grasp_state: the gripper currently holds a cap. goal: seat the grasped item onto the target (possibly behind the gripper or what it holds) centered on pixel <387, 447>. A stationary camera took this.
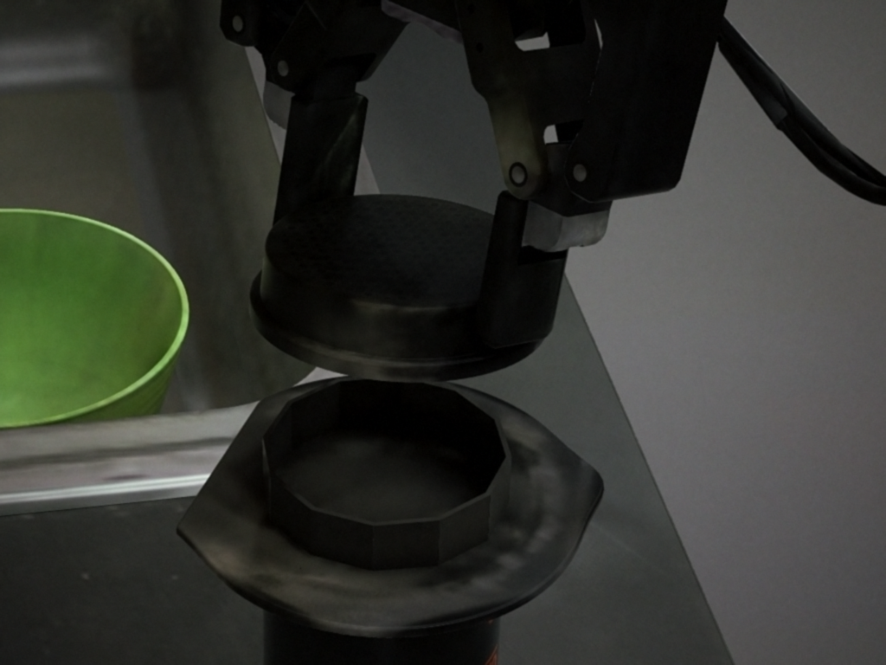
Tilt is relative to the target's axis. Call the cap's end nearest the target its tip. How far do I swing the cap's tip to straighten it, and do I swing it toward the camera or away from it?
9°, away from the camera

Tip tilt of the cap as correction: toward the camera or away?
As correction, the tip should be tilted 9° away from the camera.

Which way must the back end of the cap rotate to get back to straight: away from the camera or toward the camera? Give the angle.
Toward the camera, 9°

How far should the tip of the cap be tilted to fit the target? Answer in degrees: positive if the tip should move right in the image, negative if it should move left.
+2°

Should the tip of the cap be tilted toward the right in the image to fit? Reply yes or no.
yes

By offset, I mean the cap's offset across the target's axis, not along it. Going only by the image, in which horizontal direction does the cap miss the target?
Rightward

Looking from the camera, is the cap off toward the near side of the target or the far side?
Far side

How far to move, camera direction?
3.3 mm toward the camera.

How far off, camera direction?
3.3 mm too far from the camera.
